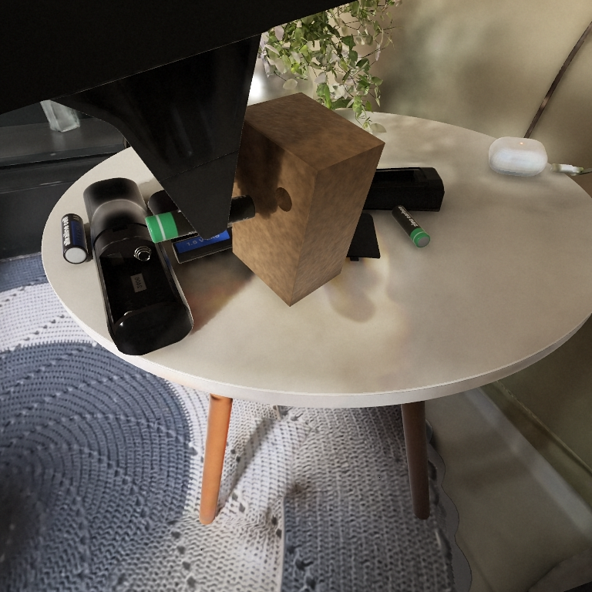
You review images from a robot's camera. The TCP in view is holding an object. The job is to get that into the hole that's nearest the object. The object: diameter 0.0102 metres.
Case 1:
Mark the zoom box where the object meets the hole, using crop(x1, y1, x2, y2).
crop(140, 80, 330, 270)
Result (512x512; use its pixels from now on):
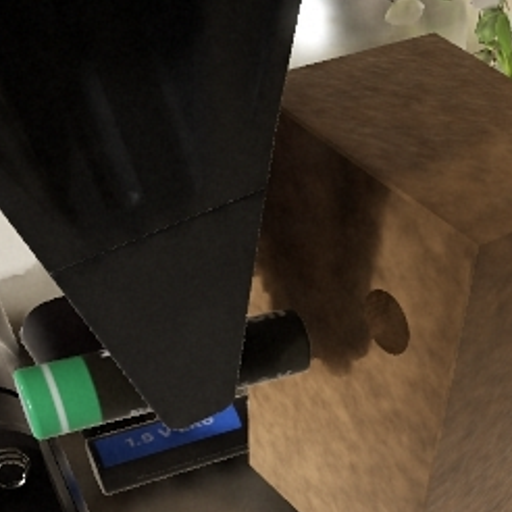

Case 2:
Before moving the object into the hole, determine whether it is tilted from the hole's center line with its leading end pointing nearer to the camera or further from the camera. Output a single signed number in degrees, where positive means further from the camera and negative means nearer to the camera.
-12

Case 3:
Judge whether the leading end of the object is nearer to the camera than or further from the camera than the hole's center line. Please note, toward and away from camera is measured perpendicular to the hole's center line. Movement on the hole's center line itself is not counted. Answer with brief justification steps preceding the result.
Leading end at (306,337), hole at (386,322)
Gap along the axis ≈ 13.0 mm
Pushed straight in, it lands at (367,311)
Its miss has a component of 13.2 px further from the camera
Scale that way ≈ 3.46 px/mm
Offset = 13.2 / 3.46 = 3.8 mm
Final answer: further

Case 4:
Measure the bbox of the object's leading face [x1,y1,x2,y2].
[293, 306, 319, 368]

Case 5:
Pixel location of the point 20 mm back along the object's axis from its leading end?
(186,366)

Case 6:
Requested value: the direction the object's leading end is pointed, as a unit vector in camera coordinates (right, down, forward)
[0.88, -0.32, 0.36]

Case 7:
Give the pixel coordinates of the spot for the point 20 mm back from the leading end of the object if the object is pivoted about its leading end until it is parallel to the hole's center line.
(201,383)

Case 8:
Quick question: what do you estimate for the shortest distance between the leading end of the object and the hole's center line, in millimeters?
4.8 mm

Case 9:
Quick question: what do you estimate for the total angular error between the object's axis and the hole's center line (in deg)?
15°
